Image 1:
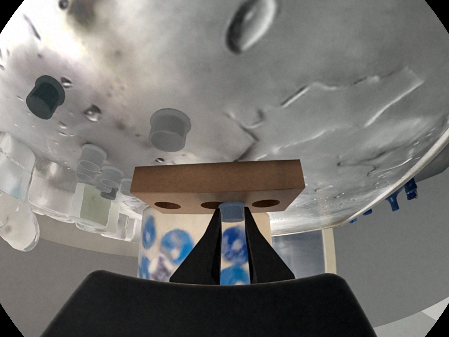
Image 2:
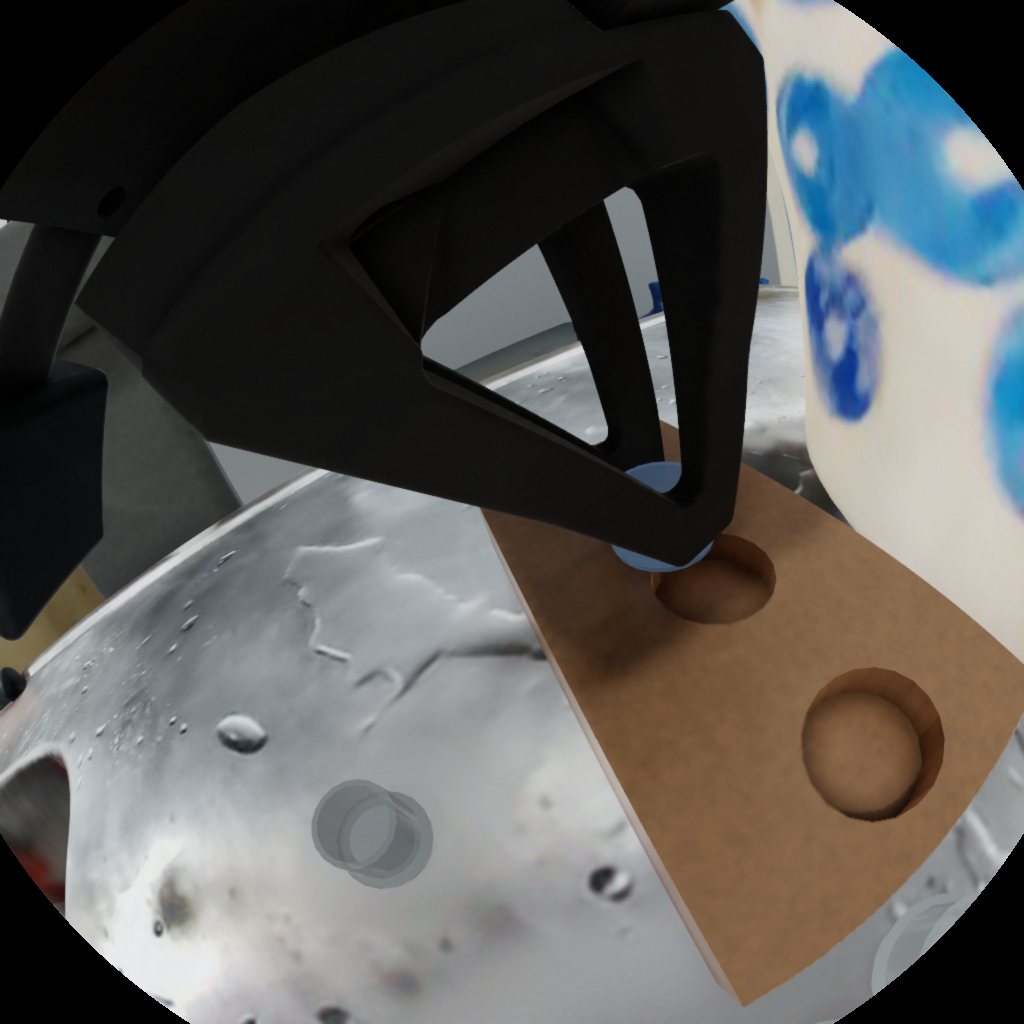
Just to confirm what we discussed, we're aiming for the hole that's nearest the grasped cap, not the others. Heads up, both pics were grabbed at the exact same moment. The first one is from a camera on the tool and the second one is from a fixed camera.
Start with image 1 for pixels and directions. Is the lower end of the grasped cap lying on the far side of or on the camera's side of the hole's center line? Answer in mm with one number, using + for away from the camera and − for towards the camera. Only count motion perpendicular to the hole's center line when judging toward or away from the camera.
-3
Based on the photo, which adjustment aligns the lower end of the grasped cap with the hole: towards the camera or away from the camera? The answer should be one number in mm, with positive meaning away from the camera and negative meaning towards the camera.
3
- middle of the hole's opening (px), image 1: [215, 205]
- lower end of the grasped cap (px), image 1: [232, 205]
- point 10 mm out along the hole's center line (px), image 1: [214, 217]
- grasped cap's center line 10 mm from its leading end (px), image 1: [232, 217]
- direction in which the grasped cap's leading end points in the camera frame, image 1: [-0.02, -0.89, 0.46]
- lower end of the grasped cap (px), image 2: [663, 537]
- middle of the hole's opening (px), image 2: [713, 573]
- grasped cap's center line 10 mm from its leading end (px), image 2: [659, 497]
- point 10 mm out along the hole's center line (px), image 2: [715, 533]
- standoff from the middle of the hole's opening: 1 mm
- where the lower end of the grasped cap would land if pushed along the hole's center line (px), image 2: [663, 540]
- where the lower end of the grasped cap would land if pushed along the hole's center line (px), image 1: [232, 204]
